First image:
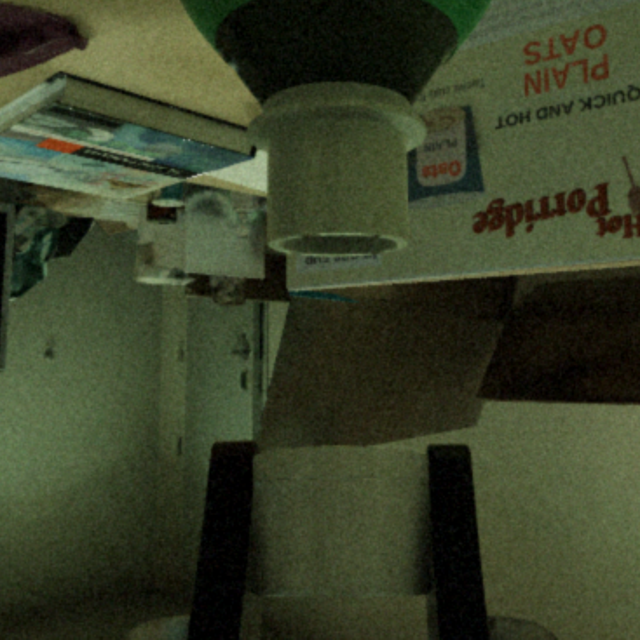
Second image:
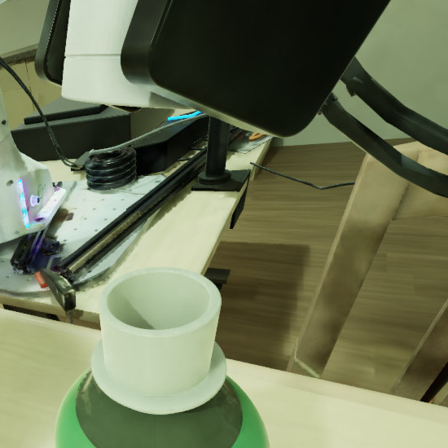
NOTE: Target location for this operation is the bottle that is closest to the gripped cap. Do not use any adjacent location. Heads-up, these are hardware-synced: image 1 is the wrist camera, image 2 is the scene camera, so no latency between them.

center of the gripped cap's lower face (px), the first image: (341, 460)
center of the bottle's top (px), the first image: (338, 246)
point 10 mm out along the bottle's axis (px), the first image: (338, 301)
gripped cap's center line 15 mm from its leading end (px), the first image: (341, 554)
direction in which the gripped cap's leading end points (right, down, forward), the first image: [0.00, -0.92, 0.40]
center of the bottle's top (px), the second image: (156, 297)
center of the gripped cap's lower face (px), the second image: (163, 100)
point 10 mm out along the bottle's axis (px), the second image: (157, 257)
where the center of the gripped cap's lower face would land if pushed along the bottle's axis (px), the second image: (156, 297)
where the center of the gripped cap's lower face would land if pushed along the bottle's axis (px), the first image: (339, 246)

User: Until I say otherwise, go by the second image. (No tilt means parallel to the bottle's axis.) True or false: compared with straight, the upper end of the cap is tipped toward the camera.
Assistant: False

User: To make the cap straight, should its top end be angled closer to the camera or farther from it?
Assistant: It should be angled closer to the camera.

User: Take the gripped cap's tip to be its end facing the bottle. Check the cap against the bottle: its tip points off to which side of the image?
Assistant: Left

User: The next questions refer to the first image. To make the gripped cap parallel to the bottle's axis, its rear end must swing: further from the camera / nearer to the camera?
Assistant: further

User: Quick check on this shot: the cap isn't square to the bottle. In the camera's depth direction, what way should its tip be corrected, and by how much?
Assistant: Toward the camera, 16°
